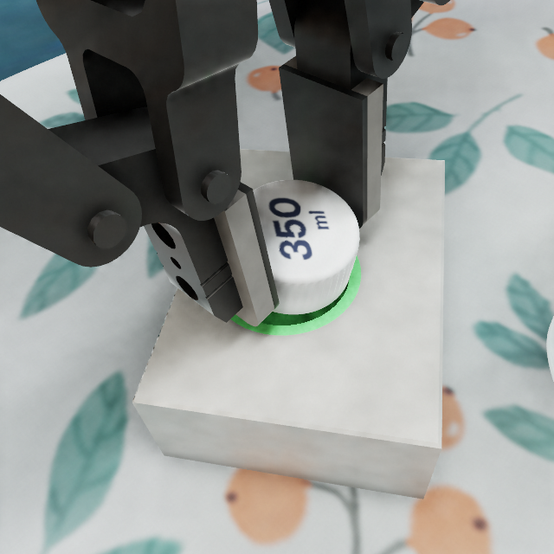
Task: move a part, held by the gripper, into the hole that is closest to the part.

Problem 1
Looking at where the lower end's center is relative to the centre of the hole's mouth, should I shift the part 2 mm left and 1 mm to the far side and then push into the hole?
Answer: No. Tilt the part's tail end 7 degrees left and 8 degrees to the far side, pivoting on its lower end. Then make that move, and guide it straight in.
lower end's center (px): (290, 262)
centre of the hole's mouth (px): (285, 272)
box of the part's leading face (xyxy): [230, 215, 350, 314]
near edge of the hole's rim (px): (290, 325)
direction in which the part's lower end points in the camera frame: [-0.06, 0.54, 0.84]
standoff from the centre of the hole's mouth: 5 mm
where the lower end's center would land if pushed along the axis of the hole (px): (291, 275)
